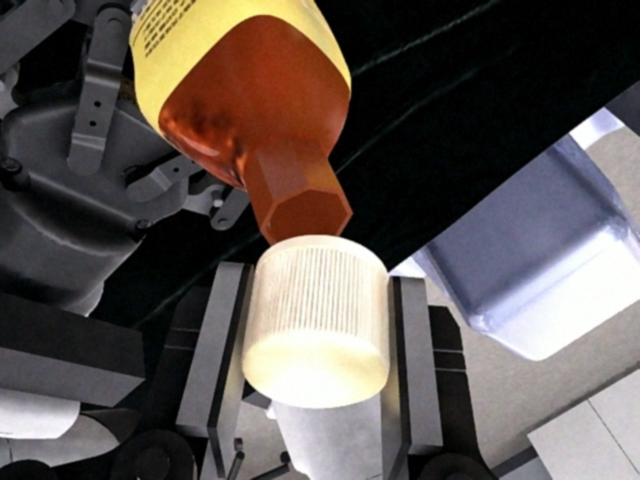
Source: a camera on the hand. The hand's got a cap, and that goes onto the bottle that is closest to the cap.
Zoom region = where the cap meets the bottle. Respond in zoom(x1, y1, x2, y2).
zoom(170, 150, 500, 480)
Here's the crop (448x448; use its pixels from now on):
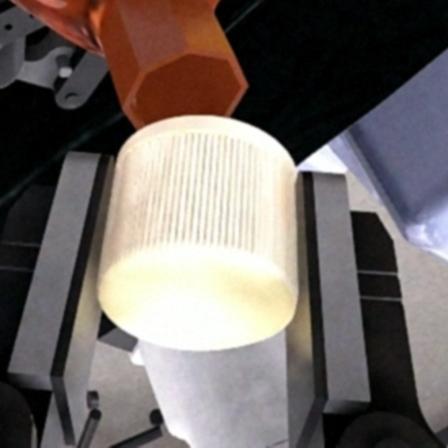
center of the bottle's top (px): (187, 97)
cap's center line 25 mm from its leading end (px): (197, 305)
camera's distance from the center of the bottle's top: 13.7 cm
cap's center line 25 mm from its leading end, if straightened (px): (258, 301)
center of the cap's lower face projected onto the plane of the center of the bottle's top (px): (176, 98)

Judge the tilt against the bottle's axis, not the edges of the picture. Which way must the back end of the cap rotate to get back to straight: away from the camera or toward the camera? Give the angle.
Away from the camera, 7°

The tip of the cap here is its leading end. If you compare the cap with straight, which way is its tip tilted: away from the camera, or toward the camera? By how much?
Away from the camera, 7 degrees

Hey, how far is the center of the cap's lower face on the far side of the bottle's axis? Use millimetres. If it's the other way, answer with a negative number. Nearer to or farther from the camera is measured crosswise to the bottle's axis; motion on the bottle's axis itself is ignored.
-0.7

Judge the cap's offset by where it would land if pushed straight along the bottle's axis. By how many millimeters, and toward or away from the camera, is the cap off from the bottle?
0.7 mm toward the camera.

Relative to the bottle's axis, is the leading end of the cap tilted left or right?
right

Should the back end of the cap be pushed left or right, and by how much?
Right, 20°

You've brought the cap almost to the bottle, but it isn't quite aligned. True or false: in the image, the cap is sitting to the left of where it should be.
True

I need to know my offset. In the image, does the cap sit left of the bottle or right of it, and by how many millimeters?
Left of it, 1.9 mm
